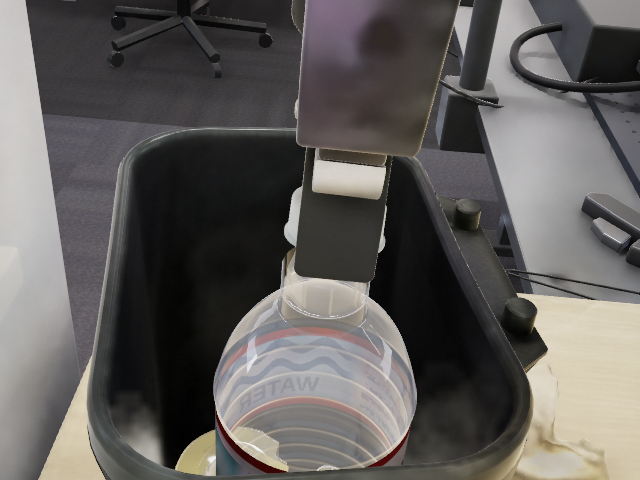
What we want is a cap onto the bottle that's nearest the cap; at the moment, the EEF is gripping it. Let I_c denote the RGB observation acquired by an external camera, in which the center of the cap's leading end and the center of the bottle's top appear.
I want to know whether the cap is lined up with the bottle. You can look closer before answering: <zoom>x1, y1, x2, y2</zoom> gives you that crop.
<zoom>240, 180, 430, 370</zoom>
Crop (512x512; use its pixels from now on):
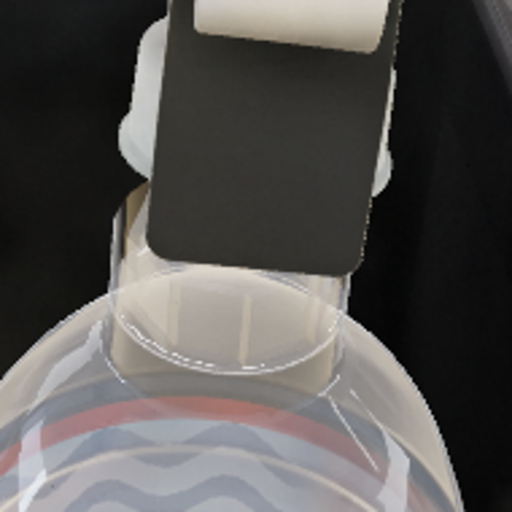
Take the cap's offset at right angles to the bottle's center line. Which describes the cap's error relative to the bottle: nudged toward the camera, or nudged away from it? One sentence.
It's nudged away from the camera.
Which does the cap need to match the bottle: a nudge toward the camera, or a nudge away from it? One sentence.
It needs a nudge toward the camera.
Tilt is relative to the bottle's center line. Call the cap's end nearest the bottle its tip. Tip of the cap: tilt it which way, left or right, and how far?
2° to the right
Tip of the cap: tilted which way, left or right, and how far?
2° to the left
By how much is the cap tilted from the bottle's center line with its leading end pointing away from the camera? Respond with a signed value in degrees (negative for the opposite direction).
-12
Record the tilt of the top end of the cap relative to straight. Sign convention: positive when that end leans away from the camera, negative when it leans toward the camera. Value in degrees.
12°
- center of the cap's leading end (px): (254, 155)
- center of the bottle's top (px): (234, 231)
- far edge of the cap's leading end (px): (258, 104)
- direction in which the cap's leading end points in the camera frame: [-0.12, 0.91, 0.40]
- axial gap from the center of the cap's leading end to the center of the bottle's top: 3.5 mm
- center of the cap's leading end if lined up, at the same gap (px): (236, 204)
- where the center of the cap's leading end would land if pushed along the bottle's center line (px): (251, 182)
